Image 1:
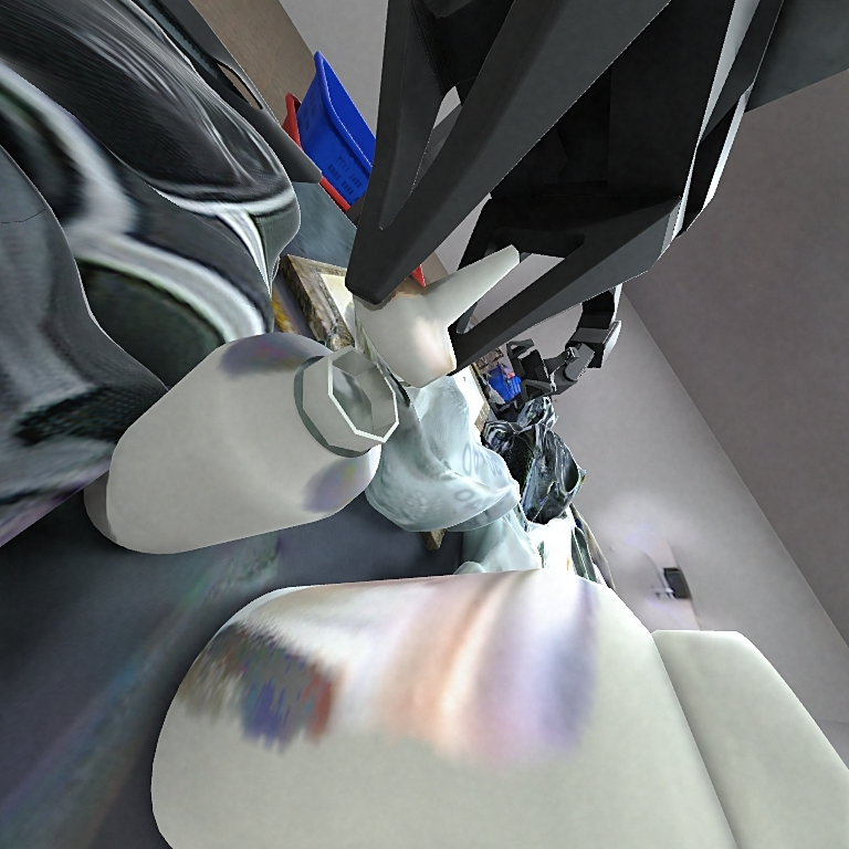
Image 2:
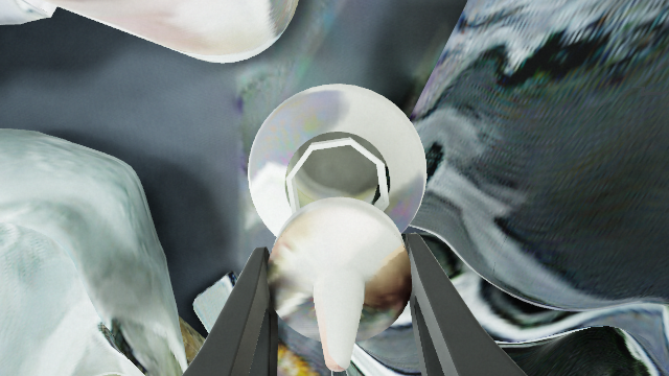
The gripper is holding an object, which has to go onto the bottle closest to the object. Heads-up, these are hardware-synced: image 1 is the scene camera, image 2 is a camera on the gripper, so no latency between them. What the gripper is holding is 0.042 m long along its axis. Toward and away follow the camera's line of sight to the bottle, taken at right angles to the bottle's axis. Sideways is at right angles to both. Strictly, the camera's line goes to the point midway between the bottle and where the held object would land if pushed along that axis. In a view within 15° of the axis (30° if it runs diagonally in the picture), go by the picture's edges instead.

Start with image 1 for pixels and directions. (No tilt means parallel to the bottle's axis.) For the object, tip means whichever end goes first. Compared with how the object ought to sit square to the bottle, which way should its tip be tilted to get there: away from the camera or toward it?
Away from the camera
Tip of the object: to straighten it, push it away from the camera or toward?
Away
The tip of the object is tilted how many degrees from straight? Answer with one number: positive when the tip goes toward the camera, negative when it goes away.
+6°
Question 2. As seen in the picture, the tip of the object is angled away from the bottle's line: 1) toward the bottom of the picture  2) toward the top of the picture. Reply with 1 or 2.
1
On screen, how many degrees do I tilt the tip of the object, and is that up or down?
3°, up
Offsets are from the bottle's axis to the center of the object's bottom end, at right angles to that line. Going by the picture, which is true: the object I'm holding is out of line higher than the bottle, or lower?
higher
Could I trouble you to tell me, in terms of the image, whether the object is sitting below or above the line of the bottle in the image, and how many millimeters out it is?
Above, 11.0 mm
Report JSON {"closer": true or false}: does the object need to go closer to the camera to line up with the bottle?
{"closer": true}
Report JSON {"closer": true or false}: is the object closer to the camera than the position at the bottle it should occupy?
{"closer": false}
